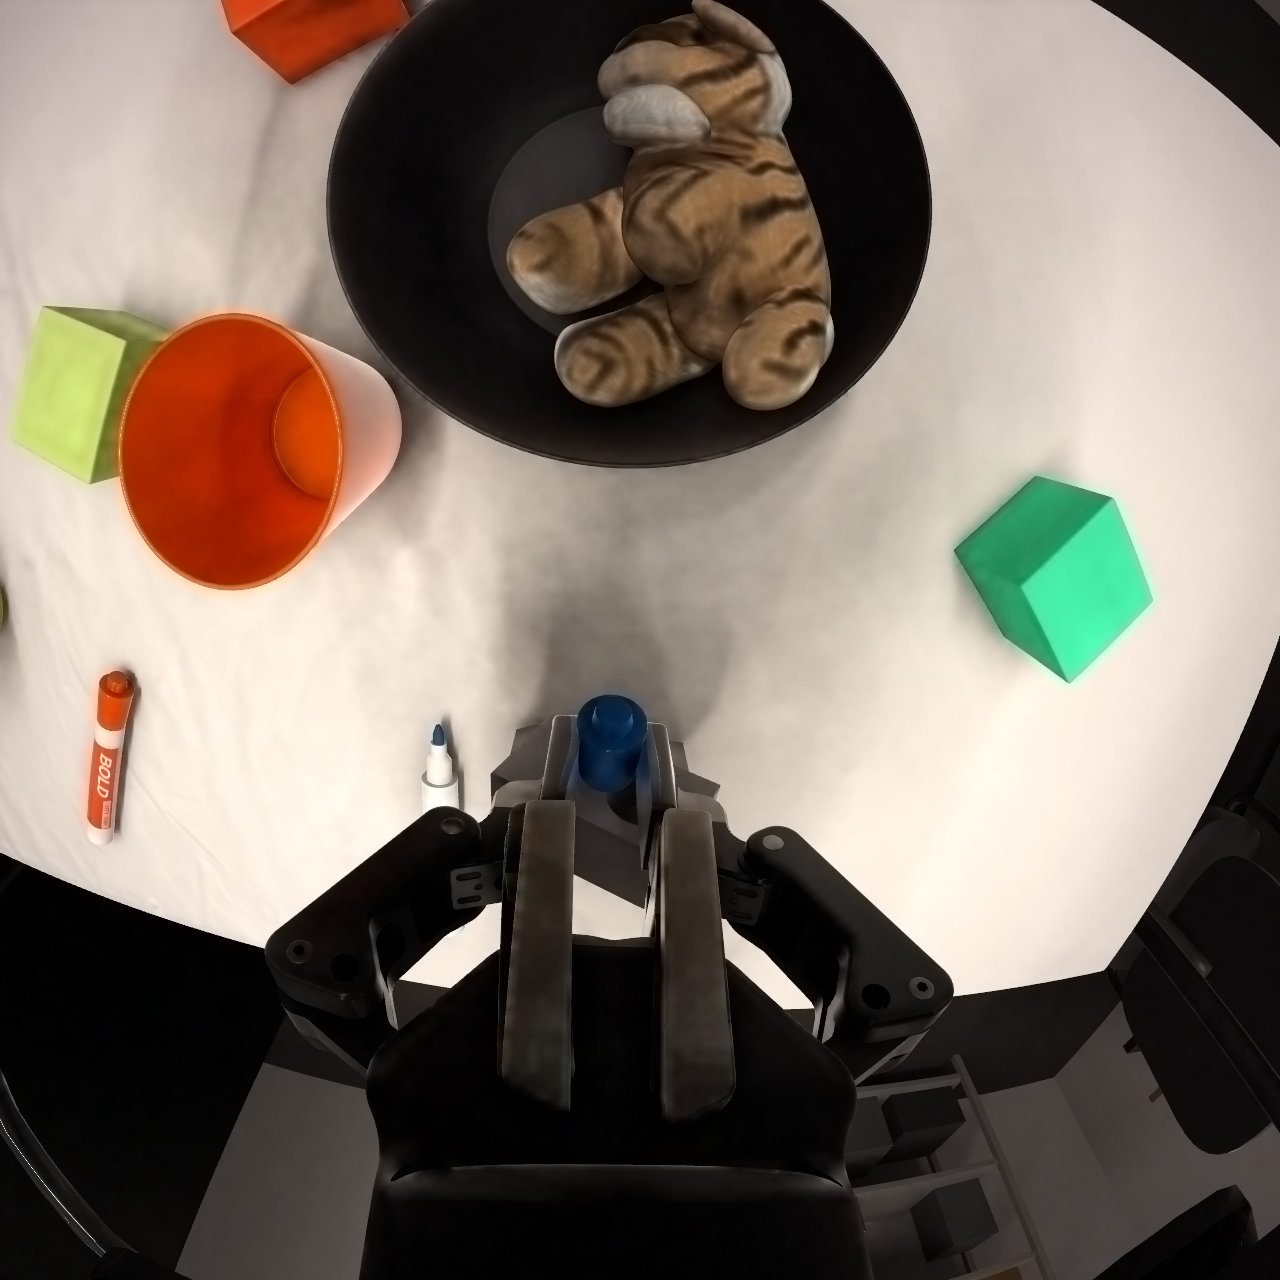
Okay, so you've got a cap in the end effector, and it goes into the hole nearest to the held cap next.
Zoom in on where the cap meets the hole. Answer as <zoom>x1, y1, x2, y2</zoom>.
<zoom>450, 650, 700, 900</zoom>
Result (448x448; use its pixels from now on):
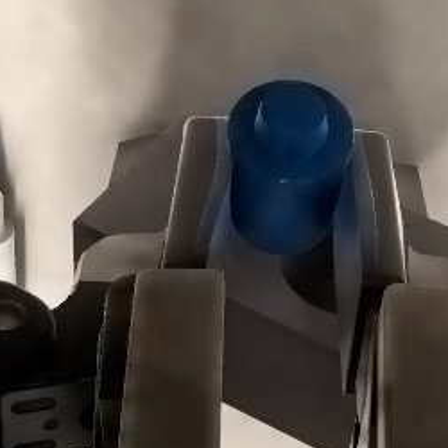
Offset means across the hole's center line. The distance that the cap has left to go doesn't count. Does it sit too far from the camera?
Yes.
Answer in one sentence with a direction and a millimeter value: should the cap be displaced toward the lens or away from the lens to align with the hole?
It should be displaced 1.1 mm toward the lens.
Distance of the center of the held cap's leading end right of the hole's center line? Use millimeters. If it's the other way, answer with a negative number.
-12.5
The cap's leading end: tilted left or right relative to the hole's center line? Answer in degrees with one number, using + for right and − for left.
0
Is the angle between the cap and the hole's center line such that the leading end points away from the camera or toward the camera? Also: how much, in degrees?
Away, 14 deg
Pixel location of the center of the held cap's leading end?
[281, 212]
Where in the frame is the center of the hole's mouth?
[349, 262]
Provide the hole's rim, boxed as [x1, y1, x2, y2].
[279, 213, 418, 316]
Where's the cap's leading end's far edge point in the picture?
[289, 171]
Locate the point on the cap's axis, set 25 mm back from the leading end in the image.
[291, 124]
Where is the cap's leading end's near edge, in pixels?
[272, 256]
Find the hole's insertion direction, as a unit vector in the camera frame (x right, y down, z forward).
[-0.13, 0.83, 0.55]
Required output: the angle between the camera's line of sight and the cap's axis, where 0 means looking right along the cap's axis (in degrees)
32 deg
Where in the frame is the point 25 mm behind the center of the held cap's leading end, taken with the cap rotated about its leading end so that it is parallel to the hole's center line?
[297, 95]
